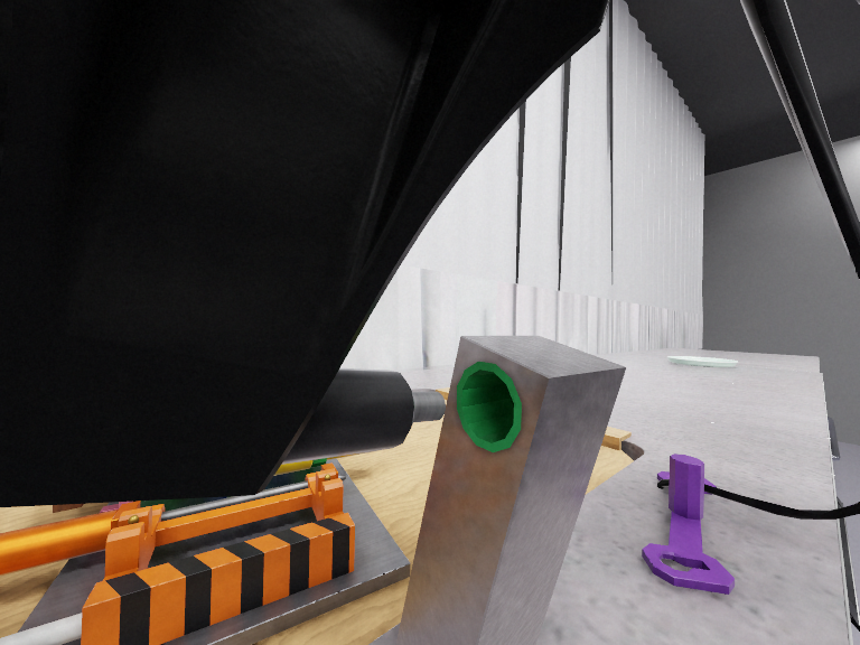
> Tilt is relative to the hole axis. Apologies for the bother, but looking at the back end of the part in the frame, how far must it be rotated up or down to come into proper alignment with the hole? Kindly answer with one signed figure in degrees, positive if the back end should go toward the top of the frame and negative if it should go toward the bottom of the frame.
-4.9°
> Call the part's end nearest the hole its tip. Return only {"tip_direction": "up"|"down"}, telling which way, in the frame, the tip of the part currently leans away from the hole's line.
{"tip_direction": "down"}
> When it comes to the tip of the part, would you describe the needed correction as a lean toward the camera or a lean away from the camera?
Toward
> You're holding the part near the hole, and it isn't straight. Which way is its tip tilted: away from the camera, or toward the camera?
away
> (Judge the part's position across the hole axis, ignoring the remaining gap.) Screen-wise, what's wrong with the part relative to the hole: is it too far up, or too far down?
It's too far up on the screen.
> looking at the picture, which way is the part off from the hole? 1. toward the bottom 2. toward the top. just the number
2
